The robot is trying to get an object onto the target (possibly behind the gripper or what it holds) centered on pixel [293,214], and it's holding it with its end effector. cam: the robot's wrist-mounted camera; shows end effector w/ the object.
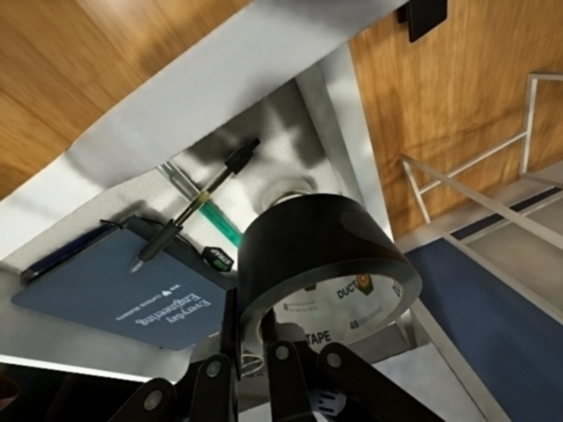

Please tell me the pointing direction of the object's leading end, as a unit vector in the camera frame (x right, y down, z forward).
[-0.17, -0.62, 0.77]

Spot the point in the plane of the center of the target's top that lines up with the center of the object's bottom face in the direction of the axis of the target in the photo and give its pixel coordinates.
[294, 216]

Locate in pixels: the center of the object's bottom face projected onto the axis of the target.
[305, 247]

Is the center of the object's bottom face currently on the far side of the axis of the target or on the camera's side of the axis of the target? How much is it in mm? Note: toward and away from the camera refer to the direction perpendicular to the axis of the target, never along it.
Far side, 2.6 mm

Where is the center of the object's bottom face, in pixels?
[306, 248]

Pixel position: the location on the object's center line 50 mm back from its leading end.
[332, 320]

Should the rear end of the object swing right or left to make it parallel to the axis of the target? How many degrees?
Right, 1°
